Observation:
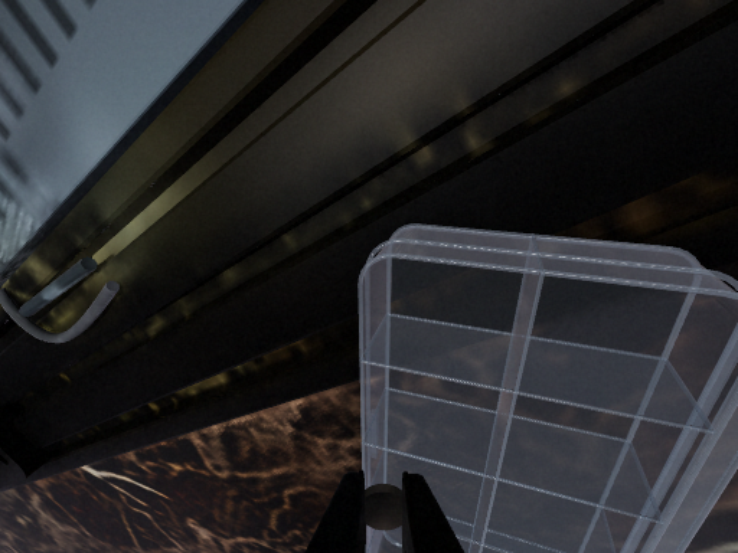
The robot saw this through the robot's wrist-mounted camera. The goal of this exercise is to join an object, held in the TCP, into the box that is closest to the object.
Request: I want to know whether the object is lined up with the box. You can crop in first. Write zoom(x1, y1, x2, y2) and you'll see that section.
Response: zoom(180, 193, 540, 553)
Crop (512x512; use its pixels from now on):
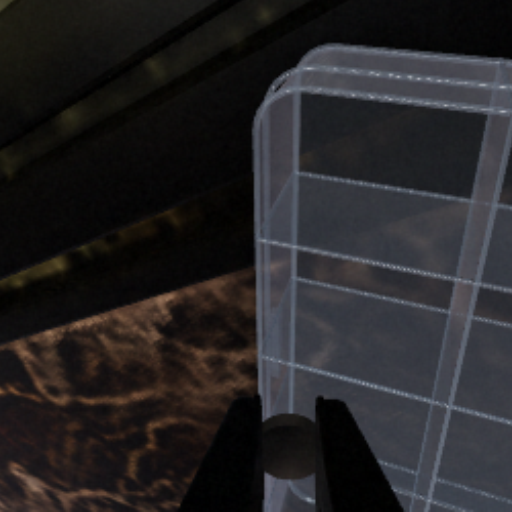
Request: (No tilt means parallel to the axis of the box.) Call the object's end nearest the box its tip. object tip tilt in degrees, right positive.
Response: -13
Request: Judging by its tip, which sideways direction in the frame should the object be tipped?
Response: Right
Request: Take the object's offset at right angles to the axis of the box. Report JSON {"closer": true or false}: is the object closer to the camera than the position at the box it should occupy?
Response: {"closer": false}
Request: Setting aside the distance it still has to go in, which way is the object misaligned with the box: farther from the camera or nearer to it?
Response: Farther
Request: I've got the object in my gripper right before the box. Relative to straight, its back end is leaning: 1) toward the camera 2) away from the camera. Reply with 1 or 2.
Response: 1
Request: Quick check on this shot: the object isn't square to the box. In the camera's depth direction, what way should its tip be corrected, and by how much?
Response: Toward the camera, 11°
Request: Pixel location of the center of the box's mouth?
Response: (345, 429)
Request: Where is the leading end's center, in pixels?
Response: (289, 434)
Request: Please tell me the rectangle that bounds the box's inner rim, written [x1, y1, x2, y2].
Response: [262, 357, 446, 498]
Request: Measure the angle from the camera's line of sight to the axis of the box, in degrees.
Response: 56°
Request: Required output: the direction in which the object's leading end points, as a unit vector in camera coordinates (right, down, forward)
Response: [0.05, -0.29, 0.96]
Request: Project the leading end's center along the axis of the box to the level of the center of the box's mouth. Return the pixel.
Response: (292, 423)
